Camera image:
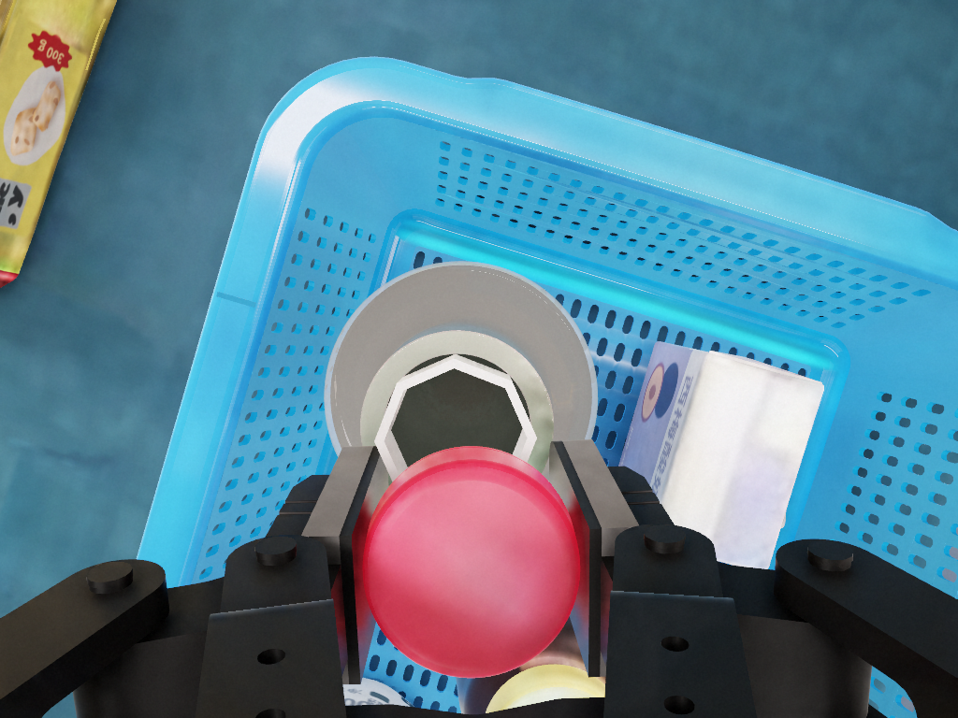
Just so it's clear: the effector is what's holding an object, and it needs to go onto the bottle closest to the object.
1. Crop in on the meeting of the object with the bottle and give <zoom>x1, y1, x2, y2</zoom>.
<zoom>200, 158, 760, 718</zoom>
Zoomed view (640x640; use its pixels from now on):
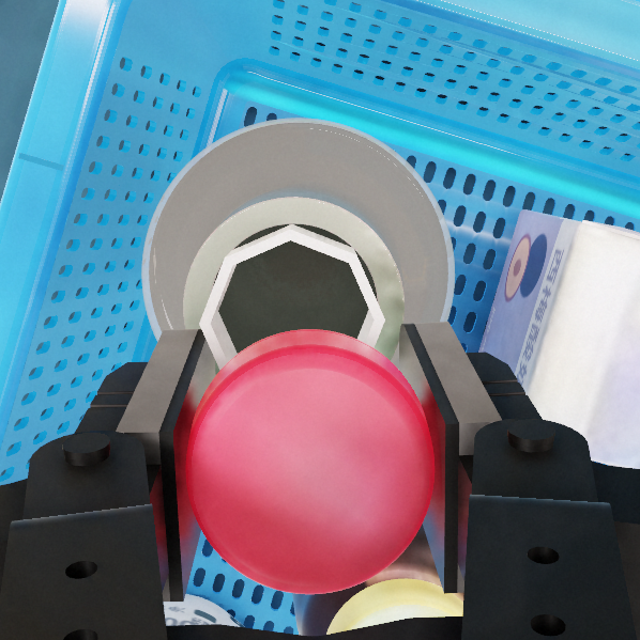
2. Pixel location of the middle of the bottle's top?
[291, 321]
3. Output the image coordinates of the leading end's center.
[309, 446]
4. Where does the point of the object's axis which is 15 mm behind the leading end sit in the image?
[310, 471]
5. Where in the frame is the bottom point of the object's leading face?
[309, 564]
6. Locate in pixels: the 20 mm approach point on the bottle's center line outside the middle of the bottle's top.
[288, 347]
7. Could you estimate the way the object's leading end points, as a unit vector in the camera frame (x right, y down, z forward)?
[-0.02, 0.01, 1.00]
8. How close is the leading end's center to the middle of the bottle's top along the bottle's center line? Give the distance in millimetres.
Hard to tell from nearly end-on: roughly 4 to 19 mm. A look from the side would settle it.
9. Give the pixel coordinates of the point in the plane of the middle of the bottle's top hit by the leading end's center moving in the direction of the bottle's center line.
[309, 431]
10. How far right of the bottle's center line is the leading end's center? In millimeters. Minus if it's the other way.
2.4
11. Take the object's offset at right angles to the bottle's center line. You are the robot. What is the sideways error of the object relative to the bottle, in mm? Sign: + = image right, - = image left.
+2.4 mm
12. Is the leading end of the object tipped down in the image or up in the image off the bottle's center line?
down
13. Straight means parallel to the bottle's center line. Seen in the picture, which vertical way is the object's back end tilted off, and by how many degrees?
Up, 4.2°
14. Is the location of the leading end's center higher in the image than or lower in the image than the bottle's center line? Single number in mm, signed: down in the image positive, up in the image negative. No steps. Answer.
15.2
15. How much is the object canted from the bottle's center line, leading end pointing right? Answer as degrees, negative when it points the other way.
-0.6
